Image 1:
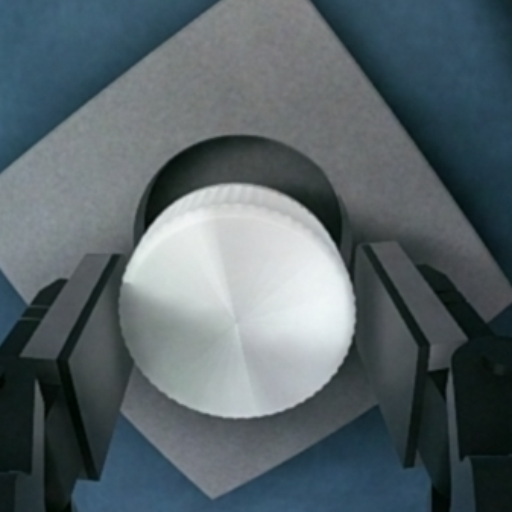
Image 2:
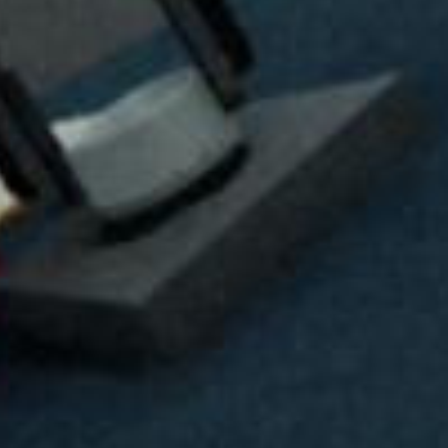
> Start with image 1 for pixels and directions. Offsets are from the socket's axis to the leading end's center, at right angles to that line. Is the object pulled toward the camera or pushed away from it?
pushed
